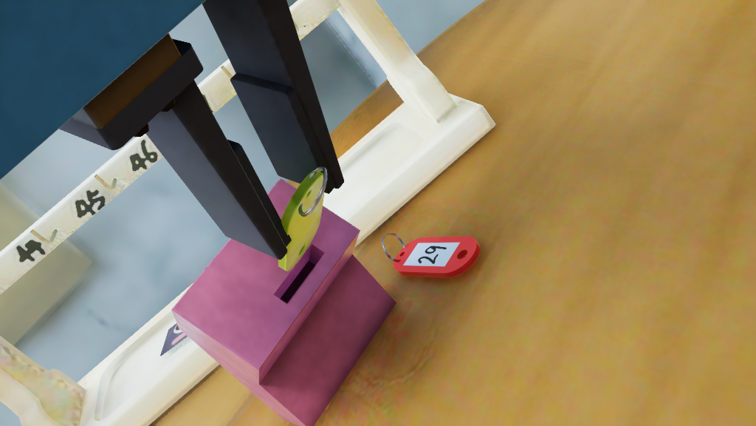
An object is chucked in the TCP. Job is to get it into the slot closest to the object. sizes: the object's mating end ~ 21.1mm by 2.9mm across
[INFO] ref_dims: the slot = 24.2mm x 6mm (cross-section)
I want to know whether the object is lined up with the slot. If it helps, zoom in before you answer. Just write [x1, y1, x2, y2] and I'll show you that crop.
[200, 100, 400, 300]
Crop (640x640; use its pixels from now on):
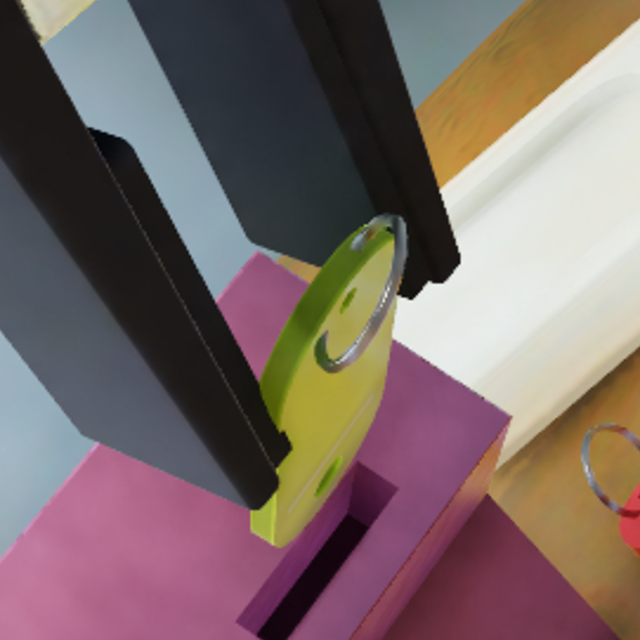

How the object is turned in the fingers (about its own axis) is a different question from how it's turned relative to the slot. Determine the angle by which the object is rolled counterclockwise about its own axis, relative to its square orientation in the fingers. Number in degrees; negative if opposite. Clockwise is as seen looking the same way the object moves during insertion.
3

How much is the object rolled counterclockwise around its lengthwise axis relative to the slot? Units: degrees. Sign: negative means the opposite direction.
2

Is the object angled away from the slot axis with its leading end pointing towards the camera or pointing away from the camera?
towards

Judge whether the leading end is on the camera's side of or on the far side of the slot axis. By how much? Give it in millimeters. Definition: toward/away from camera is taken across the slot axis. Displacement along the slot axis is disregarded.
far side, 1 mm

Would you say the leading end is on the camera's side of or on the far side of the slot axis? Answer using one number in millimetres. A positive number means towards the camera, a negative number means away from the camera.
-1

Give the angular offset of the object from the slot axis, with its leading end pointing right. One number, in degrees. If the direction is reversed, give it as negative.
1

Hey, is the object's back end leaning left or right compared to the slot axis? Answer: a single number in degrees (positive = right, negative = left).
-1
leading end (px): x=314, y=493
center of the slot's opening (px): x=318, y=553
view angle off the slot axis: 20°
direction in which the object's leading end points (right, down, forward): [-0.14, 0.45, 0.88]
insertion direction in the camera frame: [-0.16, 0.41, 0.90]
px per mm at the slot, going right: 8.7
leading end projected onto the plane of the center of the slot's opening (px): x=308, y=540
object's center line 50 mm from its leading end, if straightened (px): x=344, y=290
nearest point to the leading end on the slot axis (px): x=326, y=507
